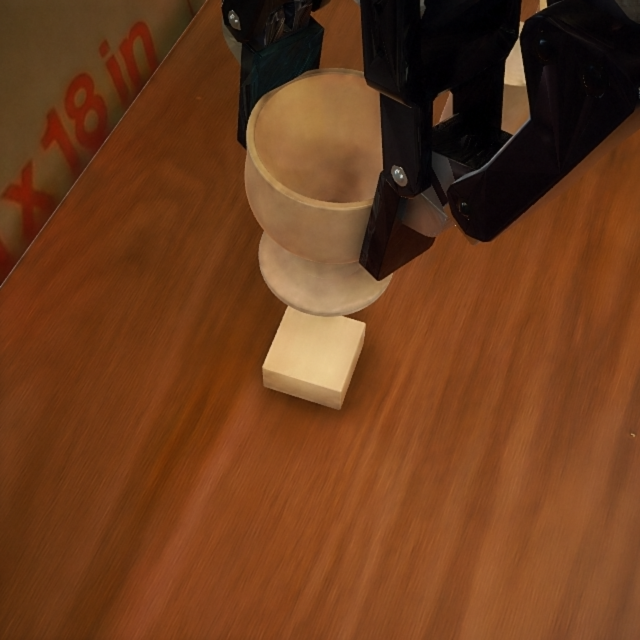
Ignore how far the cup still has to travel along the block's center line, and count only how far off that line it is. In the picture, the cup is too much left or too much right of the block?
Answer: Too much right
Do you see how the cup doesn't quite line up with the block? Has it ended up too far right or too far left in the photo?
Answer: It's ended up too far right.
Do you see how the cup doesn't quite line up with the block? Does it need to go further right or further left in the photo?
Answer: It needs to go further left.
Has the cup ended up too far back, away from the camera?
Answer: Yes
